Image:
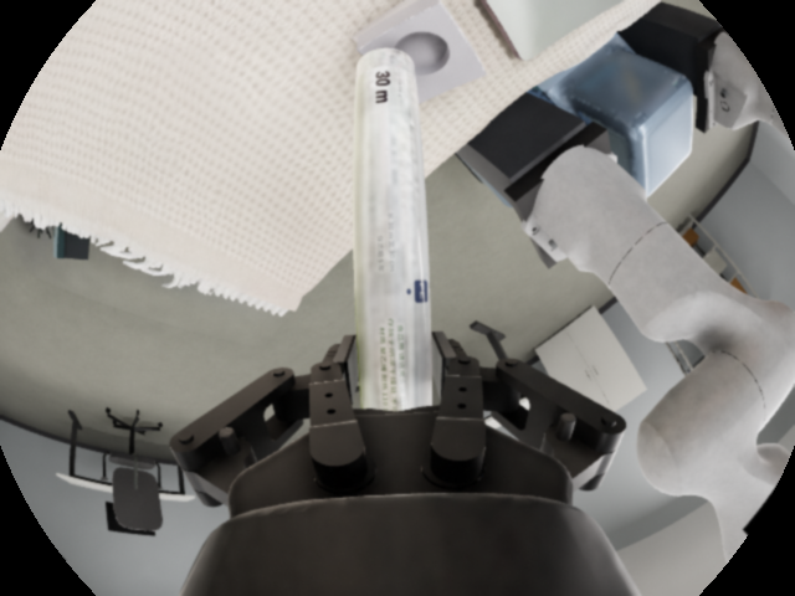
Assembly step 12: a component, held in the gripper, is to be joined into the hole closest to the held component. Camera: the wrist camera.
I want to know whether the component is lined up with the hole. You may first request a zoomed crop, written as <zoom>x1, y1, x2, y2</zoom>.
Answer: <zoom>260, 0, 560, 300</zoom>
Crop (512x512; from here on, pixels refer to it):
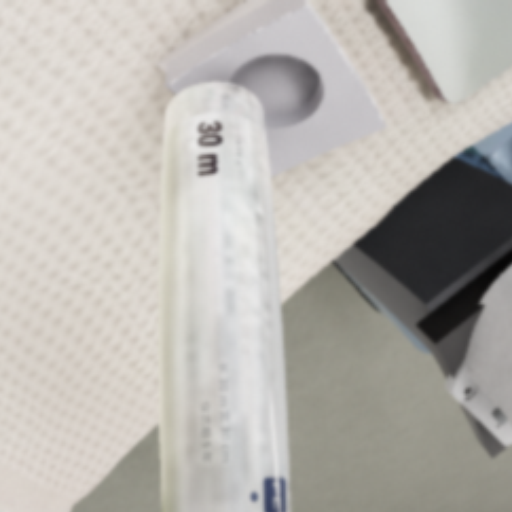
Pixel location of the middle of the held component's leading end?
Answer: [214, 112]
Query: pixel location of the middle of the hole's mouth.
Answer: [275, 92]
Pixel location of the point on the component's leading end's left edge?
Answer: [166, 118]
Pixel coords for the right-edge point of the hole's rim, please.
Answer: [324, 90]
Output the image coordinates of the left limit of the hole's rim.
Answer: [227, 97]
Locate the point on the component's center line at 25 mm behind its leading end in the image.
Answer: [215, 158]
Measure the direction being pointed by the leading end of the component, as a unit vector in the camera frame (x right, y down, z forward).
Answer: [-0.03, -1.00, -0.02]
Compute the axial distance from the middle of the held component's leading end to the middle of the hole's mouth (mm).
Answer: 10.5
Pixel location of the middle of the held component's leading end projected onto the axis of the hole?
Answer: [278, 105]
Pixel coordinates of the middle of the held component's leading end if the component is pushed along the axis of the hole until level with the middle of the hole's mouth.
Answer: [213, 99]
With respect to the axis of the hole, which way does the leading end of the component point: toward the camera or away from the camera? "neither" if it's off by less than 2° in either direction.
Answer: Toward
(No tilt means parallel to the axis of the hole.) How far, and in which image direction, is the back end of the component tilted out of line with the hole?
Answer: 2° to the left
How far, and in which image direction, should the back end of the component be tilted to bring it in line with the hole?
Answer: 2° to the right
